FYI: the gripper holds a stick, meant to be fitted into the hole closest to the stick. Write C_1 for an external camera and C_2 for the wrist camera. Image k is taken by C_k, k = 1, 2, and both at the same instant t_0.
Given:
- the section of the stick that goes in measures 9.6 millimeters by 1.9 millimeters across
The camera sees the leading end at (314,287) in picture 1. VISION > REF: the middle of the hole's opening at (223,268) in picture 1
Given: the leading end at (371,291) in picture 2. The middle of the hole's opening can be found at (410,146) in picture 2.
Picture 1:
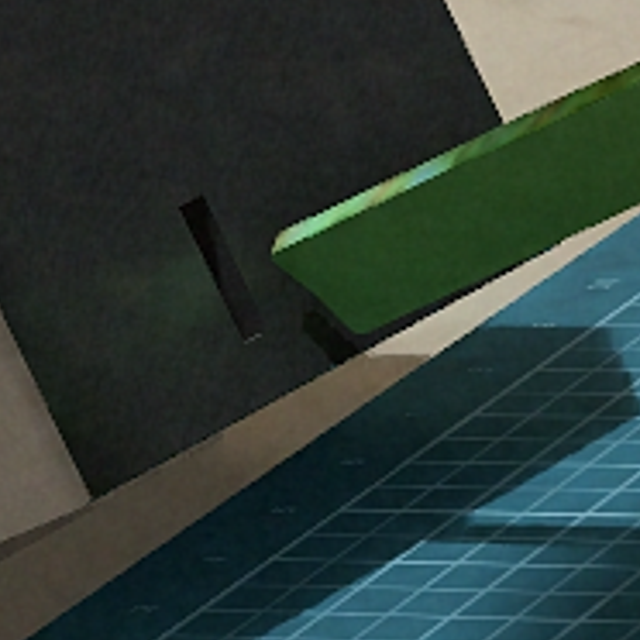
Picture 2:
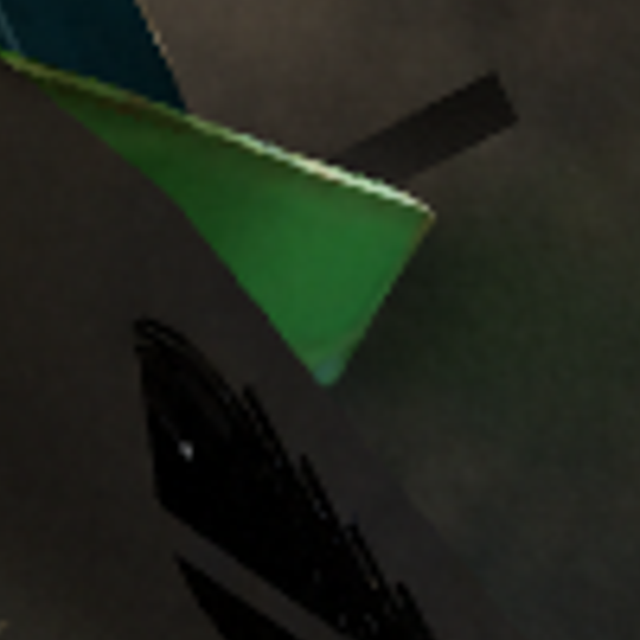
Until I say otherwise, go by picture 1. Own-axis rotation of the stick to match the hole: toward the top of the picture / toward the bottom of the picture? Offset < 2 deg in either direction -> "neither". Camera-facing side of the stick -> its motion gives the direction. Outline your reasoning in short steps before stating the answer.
Across its leading end, its midline runs from (266,247) to (361,326)
Matched to the hole, that would run from (284,226) to (344,347)
So it's rolled about 33° toward the bottom of the picture
Answer: Up
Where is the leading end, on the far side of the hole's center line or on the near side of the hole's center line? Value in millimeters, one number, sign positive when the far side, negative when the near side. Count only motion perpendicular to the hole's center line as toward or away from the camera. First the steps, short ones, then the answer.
Picture 1: leading end at (314,287), hole at (223,268)
Picture 2: leading end at (371,291), hole at (410,146)
Let g be the gap along the axis, d the offset away from picture 1's camera, and s the offset downward in picture 1
s ≈ 3.6 mm
In picture 1 it looks 5.2 mm out along the axis: 0.73 g + 0.68 d = 5.2
In picture 2 it looks -0.4 mm out along the axis: 0.4 g - 0.6 d + 0.69 s = -0.4
Solving: g = 1.6 mm, d = 5.9 mm
Answer: 5.9
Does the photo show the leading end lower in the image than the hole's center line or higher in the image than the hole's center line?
Lower
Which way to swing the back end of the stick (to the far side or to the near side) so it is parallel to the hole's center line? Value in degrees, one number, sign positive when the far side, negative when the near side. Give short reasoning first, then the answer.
If it were straight, the stick would be seen about 47° from end-on
It's seen about 47° from end-on
Its back end leans 47 - 47 = 0°
Answer: 0
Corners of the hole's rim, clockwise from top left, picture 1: (178,206), (202,194), (268,330), (244,343)
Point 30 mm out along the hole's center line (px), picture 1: (526,134)
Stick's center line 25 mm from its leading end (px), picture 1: (561,172)
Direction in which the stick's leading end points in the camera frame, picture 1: [-0.65, 0.32, 0.68]
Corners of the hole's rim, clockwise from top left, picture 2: (304,170), (495,69), (519,121), (326,221)
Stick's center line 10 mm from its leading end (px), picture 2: (280,268)
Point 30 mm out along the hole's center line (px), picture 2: (100,43)
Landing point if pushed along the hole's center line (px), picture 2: (385,293)
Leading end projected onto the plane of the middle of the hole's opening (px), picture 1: (298,293)
